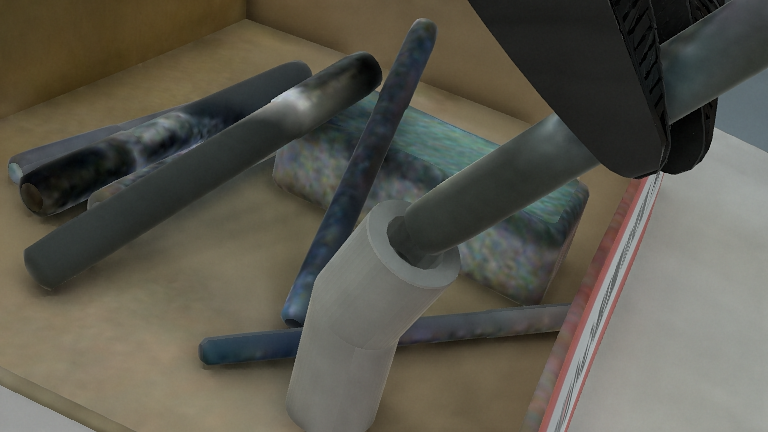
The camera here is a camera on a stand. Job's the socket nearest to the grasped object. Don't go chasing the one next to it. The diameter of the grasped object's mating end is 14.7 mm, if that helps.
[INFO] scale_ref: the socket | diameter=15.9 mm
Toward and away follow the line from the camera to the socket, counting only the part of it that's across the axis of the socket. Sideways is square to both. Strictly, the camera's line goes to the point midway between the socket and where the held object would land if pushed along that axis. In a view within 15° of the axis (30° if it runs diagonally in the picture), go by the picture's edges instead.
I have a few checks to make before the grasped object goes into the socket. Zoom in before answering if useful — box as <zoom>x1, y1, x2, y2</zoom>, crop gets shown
<zoom>380, 10, 680, 310</zoom>
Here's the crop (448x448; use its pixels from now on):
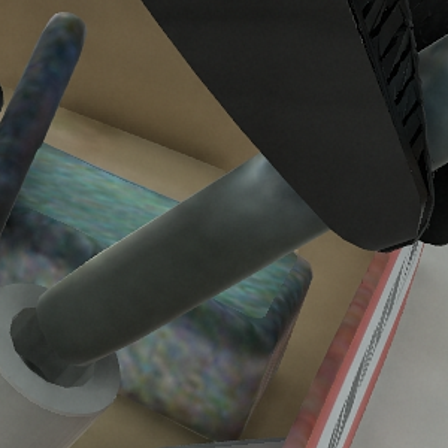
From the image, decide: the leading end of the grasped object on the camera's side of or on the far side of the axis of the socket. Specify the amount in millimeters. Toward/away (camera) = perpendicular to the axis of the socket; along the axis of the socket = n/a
1.8 mm to the far side
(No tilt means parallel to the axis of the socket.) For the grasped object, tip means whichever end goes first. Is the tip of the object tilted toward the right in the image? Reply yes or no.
no
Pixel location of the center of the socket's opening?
(52, 346)
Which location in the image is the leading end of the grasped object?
(59, 332)
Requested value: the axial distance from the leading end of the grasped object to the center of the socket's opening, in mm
1.6
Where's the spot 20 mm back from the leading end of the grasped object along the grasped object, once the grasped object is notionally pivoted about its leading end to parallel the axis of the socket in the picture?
(128, 254)
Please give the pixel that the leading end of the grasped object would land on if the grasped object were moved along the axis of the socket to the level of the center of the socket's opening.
(54, 338)
